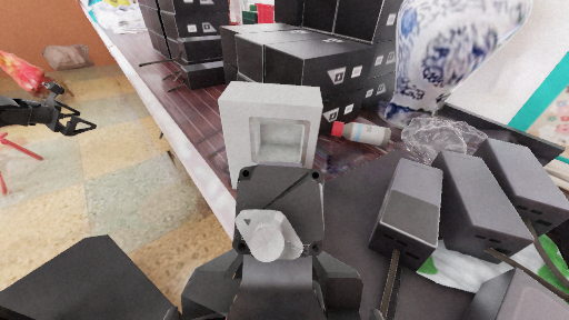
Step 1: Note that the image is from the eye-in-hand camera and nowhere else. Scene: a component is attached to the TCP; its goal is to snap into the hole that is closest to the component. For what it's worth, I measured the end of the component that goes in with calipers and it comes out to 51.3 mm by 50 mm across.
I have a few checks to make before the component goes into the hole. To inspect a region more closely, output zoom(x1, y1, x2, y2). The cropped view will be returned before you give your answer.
zoom(210, 90, 330, 210)
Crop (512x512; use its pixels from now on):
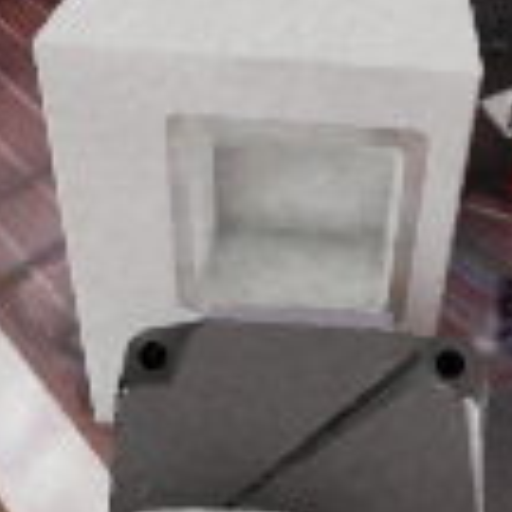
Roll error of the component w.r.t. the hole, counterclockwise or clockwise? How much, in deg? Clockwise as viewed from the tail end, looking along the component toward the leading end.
0°
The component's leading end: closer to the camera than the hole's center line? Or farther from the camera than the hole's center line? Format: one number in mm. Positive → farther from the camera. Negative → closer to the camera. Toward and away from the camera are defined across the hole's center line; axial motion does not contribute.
+35.9
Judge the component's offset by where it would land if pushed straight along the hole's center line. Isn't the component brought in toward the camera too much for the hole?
No
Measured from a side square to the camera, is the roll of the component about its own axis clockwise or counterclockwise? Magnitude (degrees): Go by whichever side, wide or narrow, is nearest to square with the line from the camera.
clockwise, 1°
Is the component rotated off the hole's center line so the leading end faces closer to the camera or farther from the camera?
closer
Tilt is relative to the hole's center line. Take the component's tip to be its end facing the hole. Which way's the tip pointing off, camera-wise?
Toward the camera.
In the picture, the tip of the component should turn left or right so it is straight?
right
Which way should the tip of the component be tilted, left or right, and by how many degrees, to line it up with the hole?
Right, 4 degrees
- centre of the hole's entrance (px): [293, 228]
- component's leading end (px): [292, 362]
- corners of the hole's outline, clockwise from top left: [186, 132], [406, 148], [385, 312], [195, 297]
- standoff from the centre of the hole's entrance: 15.0 mm
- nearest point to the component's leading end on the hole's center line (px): [288, 261]
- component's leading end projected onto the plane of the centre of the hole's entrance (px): [297, 327]
